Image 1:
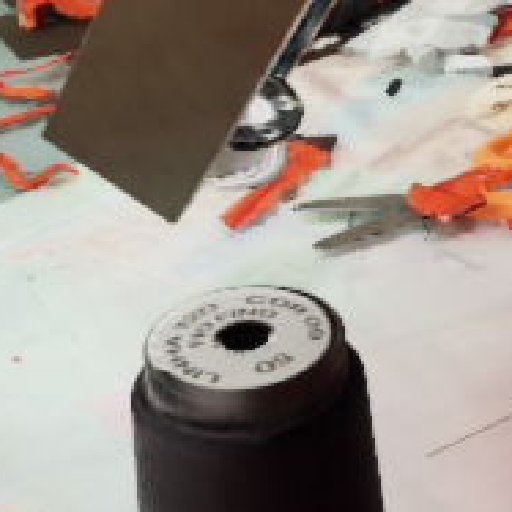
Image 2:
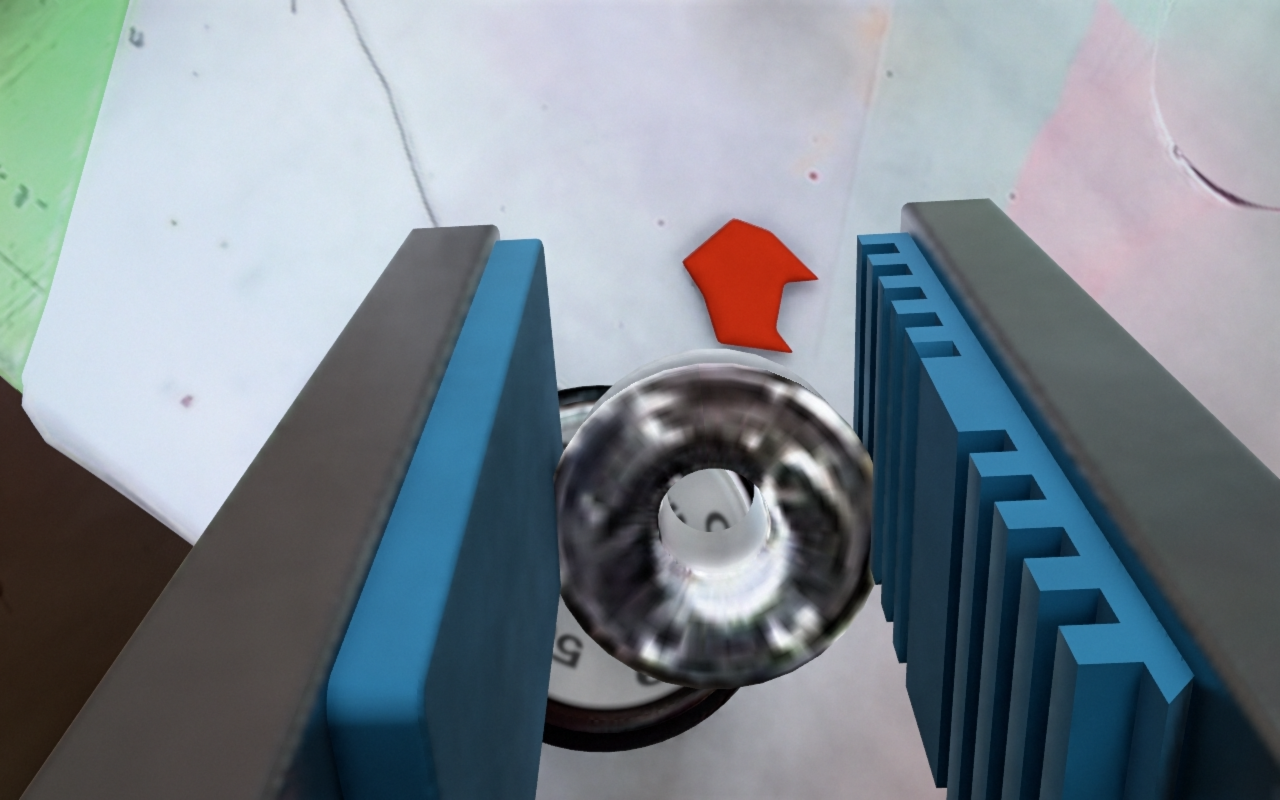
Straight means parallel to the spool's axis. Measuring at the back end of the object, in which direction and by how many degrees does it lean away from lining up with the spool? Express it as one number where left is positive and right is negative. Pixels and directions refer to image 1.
-15°
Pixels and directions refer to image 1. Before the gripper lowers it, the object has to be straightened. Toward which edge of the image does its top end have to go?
Left
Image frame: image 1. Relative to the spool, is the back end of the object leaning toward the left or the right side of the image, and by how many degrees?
Toward the right side, 15 degrees
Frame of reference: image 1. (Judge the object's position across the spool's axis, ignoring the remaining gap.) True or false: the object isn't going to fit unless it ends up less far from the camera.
True
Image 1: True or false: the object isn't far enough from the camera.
False
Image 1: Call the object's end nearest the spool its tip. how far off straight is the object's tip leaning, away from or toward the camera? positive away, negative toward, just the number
+15°
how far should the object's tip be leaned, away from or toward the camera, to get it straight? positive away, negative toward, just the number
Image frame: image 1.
-15°
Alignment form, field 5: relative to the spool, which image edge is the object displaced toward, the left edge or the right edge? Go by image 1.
Left edge
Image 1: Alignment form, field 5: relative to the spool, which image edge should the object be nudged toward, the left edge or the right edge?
Right edge
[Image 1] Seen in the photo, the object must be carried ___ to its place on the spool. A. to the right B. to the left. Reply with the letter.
A
